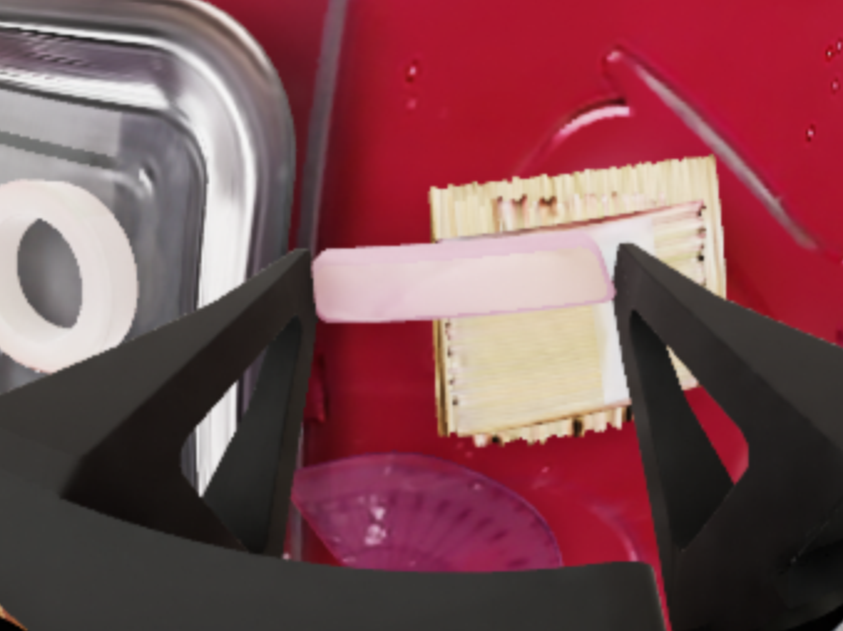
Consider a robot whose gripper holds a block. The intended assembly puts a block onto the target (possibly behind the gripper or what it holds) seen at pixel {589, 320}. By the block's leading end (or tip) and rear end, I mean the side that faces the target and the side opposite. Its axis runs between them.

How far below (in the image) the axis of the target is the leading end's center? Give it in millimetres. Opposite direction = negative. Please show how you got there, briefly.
Leading end at (462, 272), target at (589, 320)
Gap along the axis ≈ 7.9 mm
Pushed straight on, it lands at (458, 267)
Its miss has a component of 60.9 px toward the top of the picture
Scale that way ≈ 4.0 px/mm
Offset = 60.9 / 4.0 = 15.2 mm
=> -15.2
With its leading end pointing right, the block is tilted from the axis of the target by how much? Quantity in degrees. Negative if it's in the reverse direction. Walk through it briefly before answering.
Leading end at (462, 272)
10 mm back along its center line: (461, 288)
If it were straight, that would be at (469, 280)
The difference has a component of 7.6 px left
At about 4.92 px/mm, that's 7.6 / 4.92 = 1.5 mm
Its rear end leans asin(1.5 / 10) = 9° that way, so its leading end points right
=> 9
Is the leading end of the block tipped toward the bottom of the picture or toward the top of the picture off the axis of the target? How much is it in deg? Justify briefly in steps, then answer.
Leading end at (462, 272)
10 mm back along its center line: (461, 288)
If it were straight, that would be at (469, 280)
The difference has a component of 8.1 px toward the bottom of the picture
At about 4.77 px/mm, that's 8.1 / 4.77 = 1.7 mm
Its rear end leans asin(1.7 / 10) = 10° that way, so its leading end points toward the top of the picture
=> up, 10°
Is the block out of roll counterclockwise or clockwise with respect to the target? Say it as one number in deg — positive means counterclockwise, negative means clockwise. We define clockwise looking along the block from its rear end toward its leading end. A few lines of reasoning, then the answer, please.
Across its leading end, its midline runs from (321, 279) to (606, 257)
Matched to the target, that would run from (321, 277) to (606, 259)
So it's rolled about 1° counterclockwise
=> 1
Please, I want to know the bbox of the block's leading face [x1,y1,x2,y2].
[320, 230, 607, 309]
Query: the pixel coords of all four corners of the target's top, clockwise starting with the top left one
(434, 232), (705, 197), (713, 383), (454, 439)
